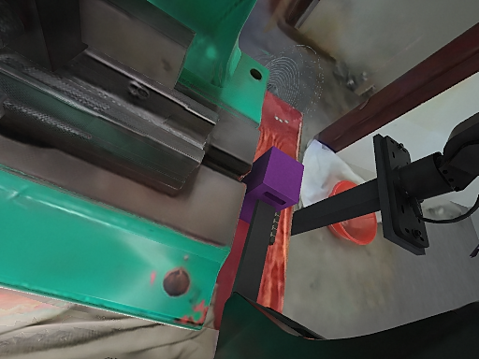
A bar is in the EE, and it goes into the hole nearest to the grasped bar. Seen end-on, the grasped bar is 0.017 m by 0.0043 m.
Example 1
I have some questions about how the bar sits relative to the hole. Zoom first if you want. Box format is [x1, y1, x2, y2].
[220, 160, 330, 270]
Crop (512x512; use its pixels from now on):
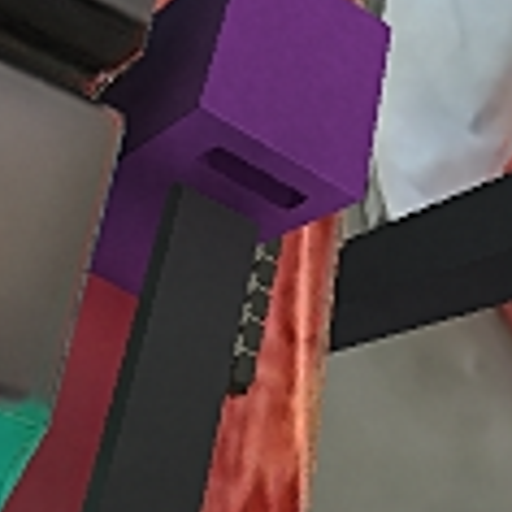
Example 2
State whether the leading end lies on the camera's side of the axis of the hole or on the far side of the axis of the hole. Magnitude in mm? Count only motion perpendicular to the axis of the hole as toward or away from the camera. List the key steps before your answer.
Leading end at (216,204), hole at (252,178)
Gap along the axis ≈ 2.4 mm
Pushed straight in, it lands at (219,192)
Its miss has a component of 21.3 px away from the camera
Scale that way ≈ 3.0 px/mm
Offset = 21.3 / 3.0 = 7.1 mm
Answer: far side, 7.1 mm
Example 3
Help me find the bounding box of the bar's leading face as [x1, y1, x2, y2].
[169, 179, 260, 229]
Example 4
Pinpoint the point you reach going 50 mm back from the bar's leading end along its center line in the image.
(146,500)
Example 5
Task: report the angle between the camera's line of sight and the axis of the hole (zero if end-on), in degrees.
59°
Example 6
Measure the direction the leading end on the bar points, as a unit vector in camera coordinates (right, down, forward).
[0.27, -0.79, 0.55]
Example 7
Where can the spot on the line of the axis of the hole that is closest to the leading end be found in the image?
(249,191)
